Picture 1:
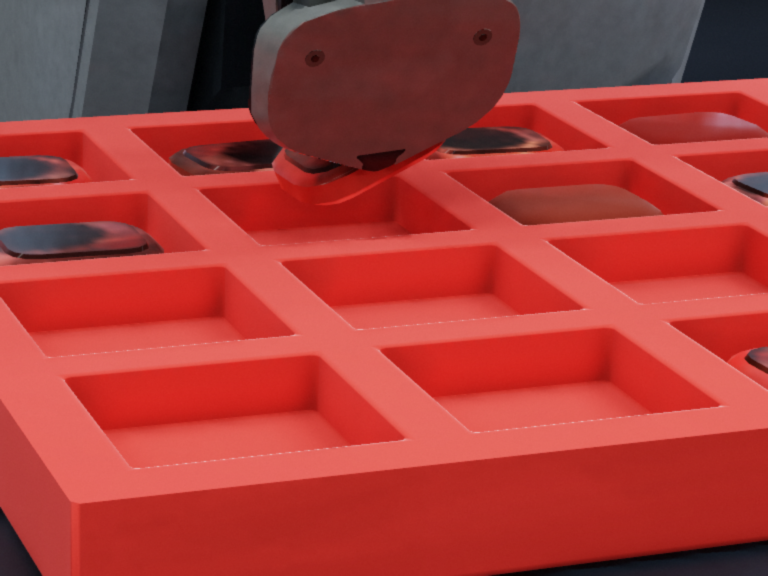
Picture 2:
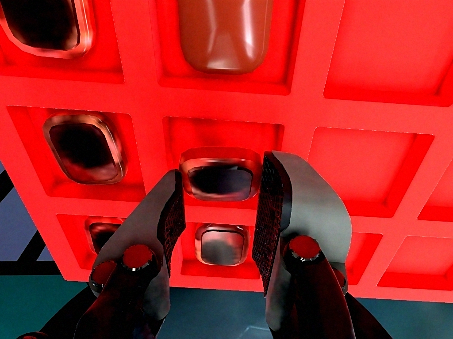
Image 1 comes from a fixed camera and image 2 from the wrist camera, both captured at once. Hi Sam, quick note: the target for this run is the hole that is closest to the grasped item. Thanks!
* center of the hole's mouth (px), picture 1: (332,208)
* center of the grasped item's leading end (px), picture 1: (368,164)
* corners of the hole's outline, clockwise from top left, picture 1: (191,187), (396,174), (479,229), (262,244)
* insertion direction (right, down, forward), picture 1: [-0.03, 0.96, 0.28]
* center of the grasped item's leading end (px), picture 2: (221,166)
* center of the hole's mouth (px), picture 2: (222,168)
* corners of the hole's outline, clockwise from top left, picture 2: (161,116), (287,122), (270,210), (171,206)
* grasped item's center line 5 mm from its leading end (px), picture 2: (221,177)
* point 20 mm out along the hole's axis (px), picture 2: (220,198)
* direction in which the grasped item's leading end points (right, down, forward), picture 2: [0.01, -0.89, 0.46]
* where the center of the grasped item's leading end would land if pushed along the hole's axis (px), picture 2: (222,153)
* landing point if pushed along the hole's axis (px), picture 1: (367,205)

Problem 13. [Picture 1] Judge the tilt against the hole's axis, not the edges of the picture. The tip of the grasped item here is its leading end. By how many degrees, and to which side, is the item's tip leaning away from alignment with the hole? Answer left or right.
22 degrees, right

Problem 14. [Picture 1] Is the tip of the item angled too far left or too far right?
Too far right

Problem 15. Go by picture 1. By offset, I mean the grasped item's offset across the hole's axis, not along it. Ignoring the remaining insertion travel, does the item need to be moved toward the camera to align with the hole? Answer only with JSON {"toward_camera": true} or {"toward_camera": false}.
{"toward_camera": true}

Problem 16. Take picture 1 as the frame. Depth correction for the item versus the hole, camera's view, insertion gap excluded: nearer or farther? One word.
nearer

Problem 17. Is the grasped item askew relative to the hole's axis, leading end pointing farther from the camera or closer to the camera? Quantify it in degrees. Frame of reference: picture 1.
farther, 11 deg

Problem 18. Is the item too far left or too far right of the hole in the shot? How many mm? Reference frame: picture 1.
Right, 8 mm

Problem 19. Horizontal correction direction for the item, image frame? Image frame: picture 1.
left
